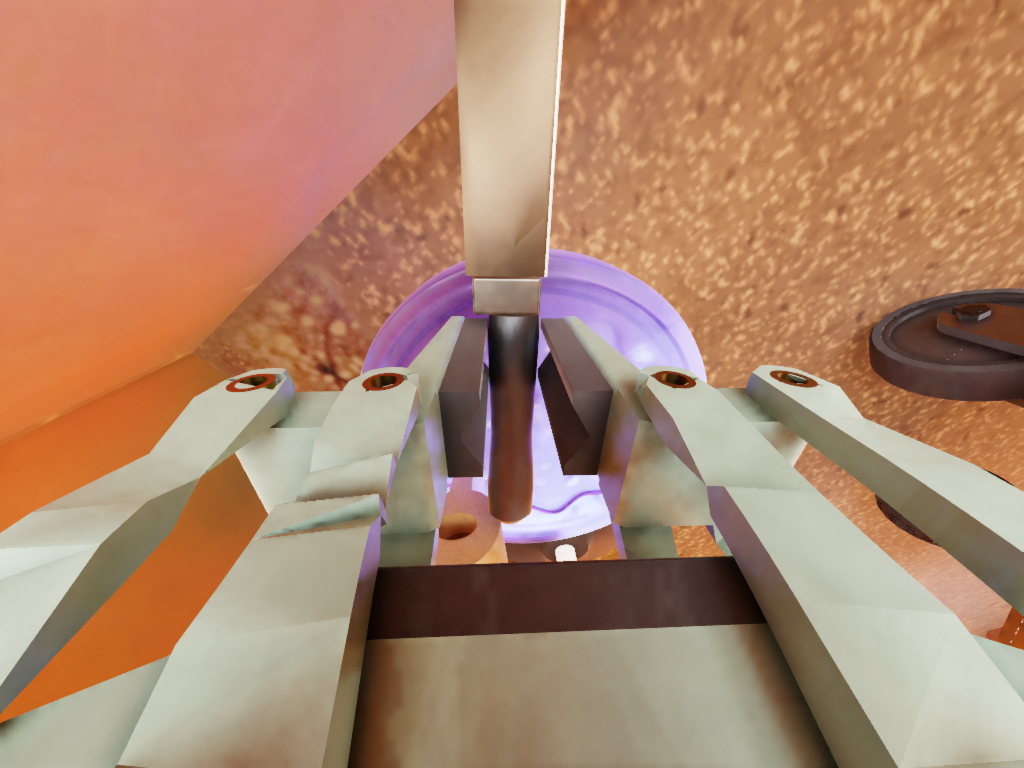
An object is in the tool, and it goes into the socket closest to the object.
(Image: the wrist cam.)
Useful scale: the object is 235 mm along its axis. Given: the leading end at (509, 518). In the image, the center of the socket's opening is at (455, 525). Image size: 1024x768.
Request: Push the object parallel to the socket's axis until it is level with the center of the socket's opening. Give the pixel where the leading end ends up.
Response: (510, 522)
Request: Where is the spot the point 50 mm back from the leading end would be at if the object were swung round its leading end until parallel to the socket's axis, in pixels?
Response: (497, 432)
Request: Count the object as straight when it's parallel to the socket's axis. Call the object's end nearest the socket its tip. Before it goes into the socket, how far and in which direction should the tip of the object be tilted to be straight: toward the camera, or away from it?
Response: 2° away from the camera
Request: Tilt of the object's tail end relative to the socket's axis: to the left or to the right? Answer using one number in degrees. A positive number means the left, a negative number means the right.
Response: -6
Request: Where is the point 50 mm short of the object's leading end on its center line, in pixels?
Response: (511, 427)
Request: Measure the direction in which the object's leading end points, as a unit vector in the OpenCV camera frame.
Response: [-0.02, 0.89, 0.46]
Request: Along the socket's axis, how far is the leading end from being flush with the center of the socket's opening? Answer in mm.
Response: 2.6 mm
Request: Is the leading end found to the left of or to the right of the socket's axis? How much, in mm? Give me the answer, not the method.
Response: right, 24.4 mm
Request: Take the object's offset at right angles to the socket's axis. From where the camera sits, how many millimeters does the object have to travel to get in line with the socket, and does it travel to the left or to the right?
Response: 24.4 mm, to the left
